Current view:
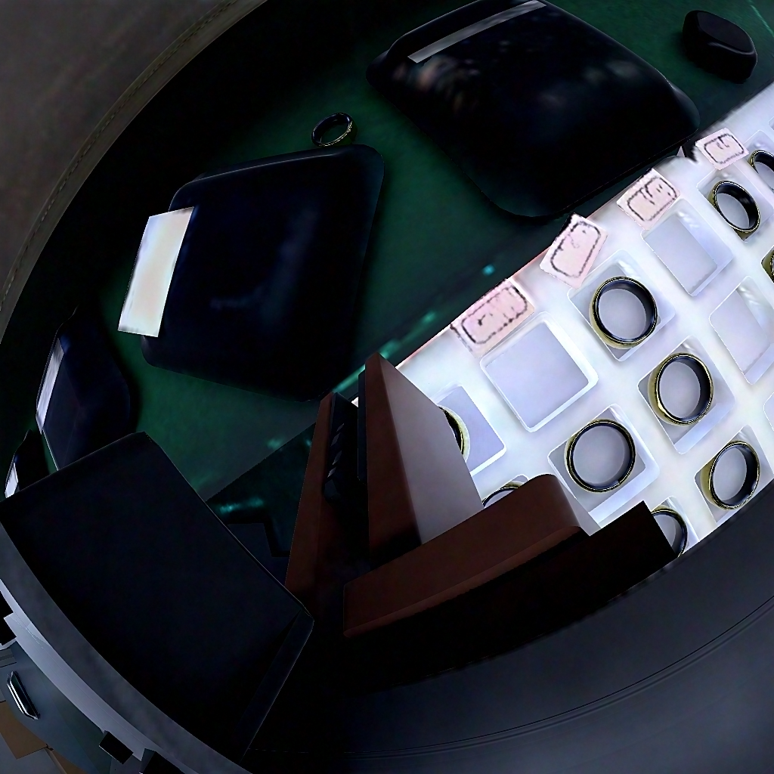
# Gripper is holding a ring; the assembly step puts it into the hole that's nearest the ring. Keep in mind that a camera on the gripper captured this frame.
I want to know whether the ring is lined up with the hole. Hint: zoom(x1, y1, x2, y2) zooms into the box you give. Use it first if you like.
zoom(350, 330, 570, 550)
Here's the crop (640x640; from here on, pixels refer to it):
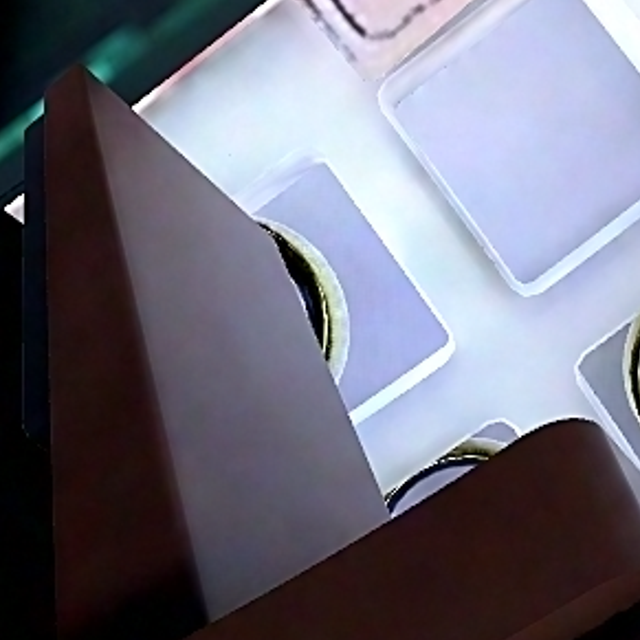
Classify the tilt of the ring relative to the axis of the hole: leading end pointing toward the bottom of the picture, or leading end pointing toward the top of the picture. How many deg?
Up, 0.2°
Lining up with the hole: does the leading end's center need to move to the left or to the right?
Right
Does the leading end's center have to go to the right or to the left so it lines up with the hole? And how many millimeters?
Right, 3 mm
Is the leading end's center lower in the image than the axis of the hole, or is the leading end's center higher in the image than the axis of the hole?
Lower
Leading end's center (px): [239, 330]
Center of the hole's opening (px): [282, 318]
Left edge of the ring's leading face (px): [135, 327]
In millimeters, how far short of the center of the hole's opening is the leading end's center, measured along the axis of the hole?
Unclear when looking along the axis: about 1 to 14 mm. A look from the side would help.
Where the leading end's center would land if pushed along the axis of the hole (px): [255, 325]
